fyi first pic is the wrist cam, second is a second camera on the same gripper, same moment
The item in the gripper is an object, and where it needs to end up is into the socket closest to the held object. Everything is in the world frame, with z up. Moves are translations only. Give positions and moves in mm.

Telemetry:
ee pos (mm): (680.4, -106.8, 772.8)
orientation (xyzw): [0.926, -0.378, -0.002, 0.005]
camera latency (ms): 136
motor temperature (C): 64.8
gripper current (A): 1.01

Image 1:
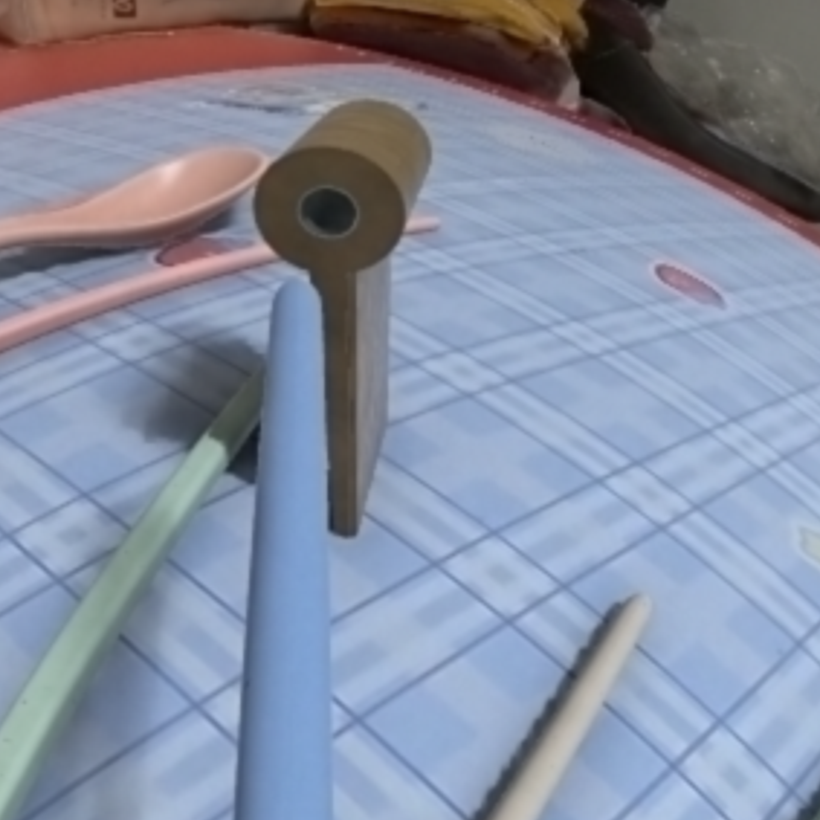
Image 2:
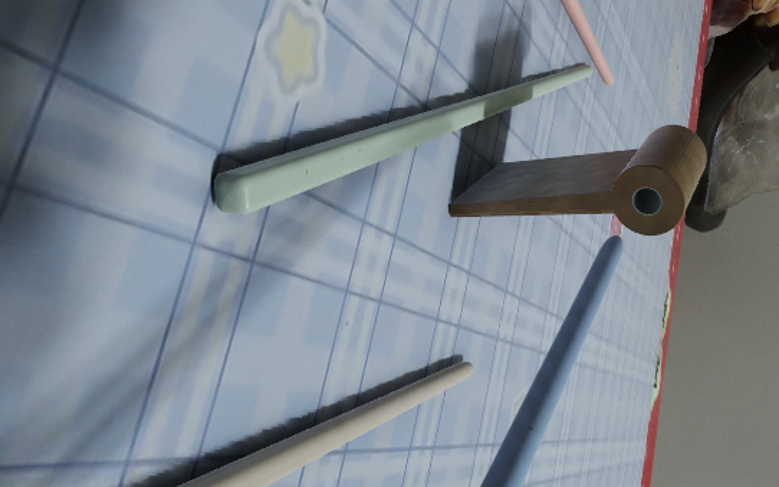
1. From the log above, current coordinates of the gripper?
(680.4, -106.8, 772.8)

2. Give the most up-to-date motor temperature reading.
64.8 C
